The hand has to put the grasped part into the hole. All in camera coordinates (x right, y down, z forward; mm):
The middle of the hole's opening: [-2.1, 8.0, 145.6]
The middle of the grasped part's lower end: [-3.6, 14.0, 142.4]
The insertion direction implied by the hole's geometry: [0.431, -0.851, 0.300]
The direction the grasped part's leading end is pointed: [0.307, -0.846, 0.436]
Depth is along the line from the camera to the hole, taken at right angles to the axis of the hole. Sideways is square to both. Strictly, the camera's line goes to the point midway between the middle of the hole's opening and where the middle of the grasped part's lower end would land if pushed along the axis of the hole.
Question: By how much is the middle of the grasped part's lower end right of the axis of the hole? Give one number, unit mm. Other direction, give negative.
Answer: 1.3
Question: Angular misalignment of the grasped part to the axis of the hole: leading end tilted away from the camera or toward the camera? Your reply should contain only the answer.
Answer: Away
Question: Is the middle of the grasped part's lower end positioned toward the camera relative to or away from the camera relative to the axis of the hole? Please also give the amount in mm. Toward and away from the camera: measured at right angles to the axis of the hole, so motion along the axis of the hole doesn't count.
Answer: 1.2 mm toward
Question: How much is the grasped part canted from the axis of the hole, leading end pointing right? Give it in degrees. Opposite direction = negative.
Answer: -6
